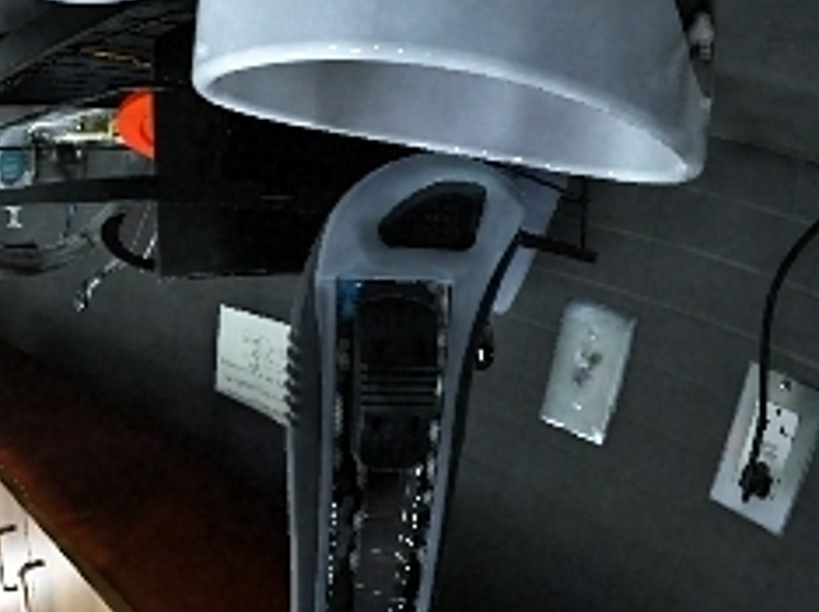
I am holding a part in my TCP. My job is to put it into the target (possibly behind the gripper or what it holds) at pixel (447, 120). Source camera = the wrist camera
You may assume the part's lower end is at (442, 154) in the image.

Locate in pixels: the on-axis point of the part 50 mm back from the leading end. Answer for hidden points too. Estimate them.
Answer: (429, 401)
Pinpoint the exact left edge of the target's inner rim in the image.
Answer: (222, 101)
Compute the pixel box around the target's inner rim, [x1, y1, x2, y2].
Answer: [211, 62, 678, 174]
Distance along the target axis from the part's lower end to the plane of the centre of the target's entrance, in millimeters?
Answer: 5.2 mm
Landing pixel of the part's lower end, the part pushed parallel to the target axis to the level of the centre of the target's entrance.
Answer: (445, 129)
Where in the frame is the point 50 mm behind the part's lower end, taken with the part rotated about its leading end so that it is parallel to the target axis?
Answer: (407, 396)
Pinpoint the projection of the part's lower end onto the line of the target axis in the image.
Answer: (444, 148)
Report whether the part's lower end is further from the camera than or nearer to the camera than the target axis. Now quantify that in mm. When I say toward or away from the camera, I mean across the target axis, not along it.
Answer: Hard to tell from this view: probably between 2.0 mm nearer and 15.0 mm further. I'd look again from closer, or from another side.
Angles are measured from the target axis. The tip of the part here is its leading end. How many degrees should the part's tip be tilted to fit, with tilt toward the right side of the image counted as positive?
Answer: 5°
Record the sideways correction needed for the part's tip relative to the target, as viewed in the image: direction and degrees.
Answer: Right, 5°
